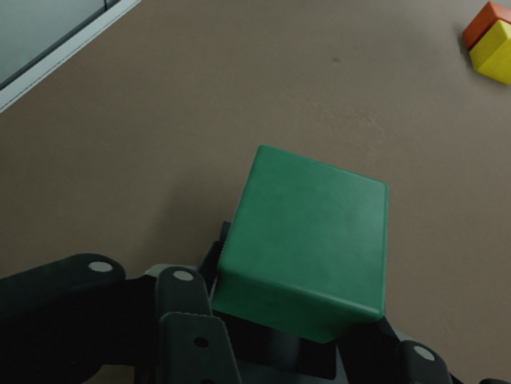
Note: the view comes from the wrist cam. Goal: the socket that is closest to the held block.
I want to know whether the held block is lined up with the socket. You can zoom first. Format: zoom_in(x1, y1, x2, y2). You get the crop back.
zoom_in(130, 74, 440, 384)
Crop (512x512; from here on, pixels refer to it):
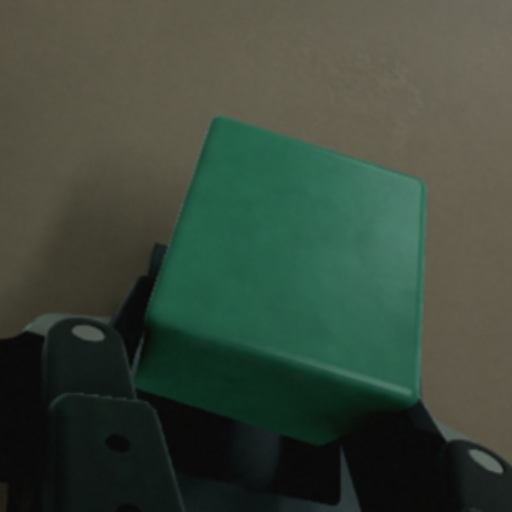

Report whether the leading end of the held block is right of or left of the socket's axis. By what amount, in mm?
5.9 mm left

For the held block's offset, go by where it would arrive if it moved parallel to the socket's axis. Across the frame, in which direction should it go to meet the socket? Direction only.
right
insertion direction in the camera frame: [-0.28, 0.55, 0.79]

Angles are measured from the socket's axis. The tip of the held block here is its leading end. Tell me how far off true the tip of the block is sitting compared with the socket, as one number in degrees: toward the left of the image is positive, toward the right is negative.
-6°

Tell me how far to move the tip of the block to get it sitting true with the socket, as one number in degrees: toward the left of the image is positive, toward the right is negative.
6°
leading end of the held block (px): (246, 324)
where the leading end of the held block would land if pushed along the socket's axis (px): (234, 337)
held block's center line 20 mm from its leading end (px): (265, 296)
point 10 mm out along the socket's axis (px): (269, 373)
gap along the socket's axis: 10.3 mm
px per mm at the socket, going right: 3.5
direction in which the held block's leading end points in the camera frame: [-0.17, 0.53, 0.83]

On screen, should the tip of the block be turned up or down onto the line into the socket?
down

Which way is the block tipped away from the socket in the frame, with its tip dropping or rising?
rising

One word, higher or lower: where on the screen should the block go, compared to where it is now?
lower
